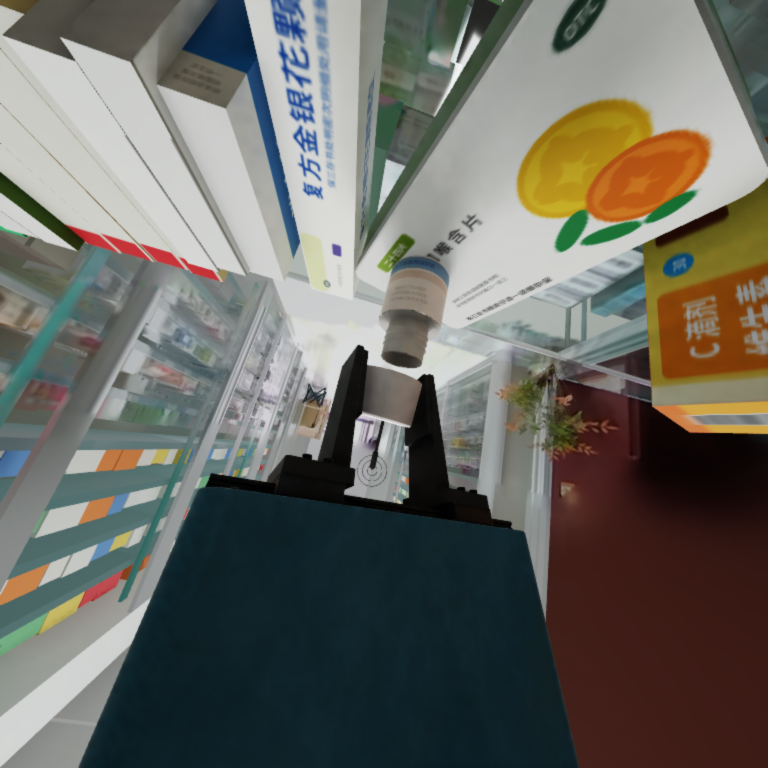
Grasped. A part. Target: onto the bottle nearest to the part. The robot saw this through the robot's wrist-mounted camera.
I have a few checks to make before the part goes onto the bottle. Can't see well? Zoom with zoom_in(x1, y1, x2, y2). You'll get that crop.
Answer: zoom_in(320, 310, 450, 440)
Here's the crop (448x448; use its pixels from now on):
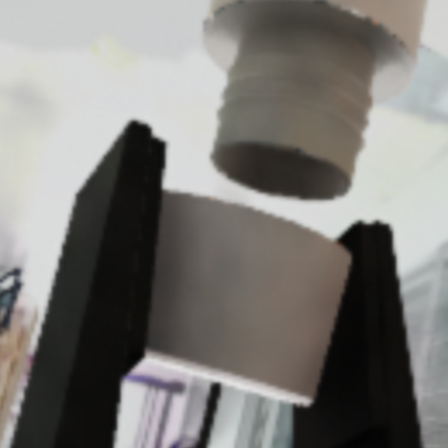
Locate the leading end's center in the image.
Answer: (240, 228)
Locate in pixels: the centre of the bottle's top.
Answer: (280, 173)
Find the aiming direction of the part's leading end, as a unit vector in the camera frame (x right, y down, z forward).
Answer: [0.28, -0.95, 0.15]
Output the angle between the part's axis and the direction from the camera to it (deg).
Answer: 79
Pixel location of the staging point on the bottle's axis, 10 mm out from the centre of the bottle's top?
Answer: (268, 224)
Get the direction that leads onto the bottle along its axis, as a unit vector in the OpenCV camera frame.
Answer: [0.22, -0.94, 0.27]
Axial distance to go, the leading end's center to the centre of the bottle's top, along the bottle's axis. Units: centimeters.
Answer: 1.20 cm
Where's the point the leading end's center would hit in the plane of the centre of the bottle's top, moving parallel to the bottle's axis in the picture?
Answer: (255, 167)
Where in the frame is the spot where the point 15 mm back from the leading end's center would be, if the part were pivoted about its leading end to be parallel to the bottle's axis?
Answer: (222, 309)
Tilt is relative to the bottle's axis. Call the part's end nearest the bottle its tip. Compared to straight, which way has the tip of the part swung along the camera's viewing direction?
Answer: Toward the camera
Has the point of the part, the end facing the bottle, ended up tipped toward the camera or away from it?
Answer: Toward the camera
